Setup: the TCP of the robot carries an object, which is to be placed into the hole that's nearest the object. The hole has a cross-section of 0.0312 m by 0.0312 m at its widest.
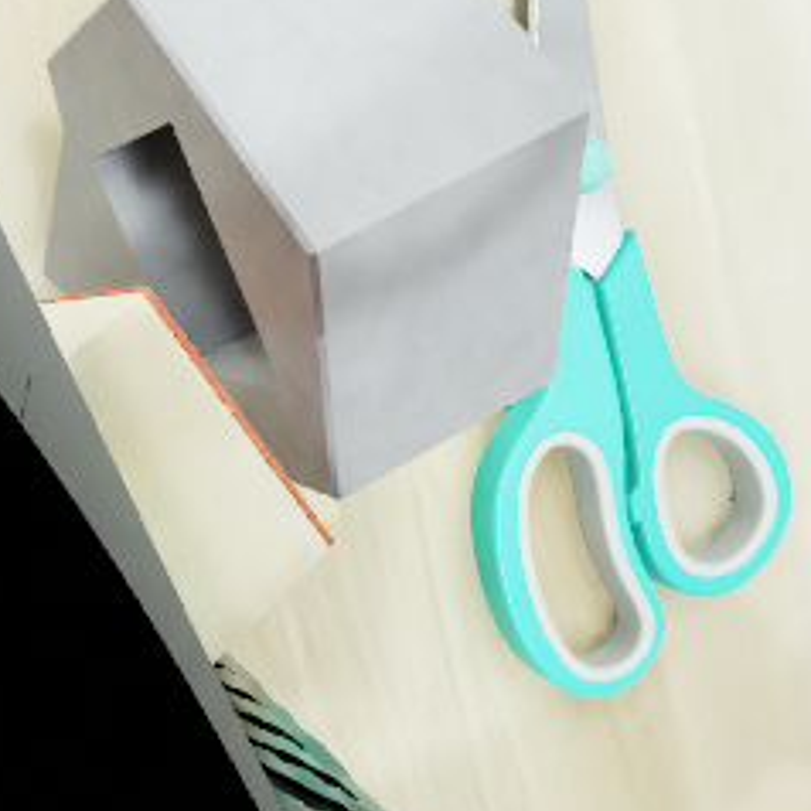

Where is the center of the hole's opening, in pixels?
(178, 265)
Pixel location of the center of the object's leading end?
(174, 409)
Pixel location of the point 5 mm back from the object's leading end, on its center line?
(138, 443)
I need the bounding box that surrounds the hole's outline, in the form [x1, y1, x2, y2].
[91, 121, 283, 391]
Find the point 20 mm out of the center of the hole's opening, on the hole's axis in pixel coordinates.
(34, 339)
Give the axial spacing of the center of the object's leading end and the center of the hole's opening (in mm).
14.7
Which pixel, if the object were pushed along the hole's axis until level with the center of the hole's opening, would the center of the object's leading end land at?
(301, 341)
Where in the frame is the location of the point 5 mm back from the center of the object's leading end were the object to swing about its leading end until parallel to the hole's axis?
(130, 433)
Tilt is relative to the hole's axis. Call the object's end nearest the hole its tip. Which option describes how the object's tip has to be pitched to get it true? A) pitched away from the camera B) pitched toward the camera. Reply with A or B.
B
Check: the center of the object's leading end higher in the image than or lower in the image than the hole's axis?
Lower
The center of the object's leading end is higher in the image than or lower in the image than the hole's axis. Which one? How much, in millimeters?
13.7 mm lower
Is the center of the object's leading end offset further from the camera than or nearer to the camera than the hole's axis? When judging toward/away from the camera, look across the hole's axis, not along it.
Nearer
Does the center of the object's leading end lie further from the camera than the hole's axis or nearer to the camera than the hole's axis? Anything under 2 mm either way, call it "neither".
Nearer
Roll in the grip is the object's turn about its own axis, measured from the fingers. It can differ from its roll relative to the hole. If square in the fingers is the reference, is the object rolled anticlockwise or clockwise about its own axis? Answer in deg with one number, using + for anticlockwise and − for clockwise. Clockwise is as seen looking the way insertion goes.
0
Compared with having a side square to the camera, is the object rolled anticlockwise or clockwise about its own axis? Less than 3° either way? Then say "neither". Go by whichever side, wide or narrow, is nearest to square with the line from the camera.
Clockwise
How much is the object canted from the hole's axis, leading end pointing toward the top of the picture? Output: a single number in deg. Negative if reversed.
14
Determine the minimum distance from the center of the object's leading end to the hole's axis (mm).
26.7
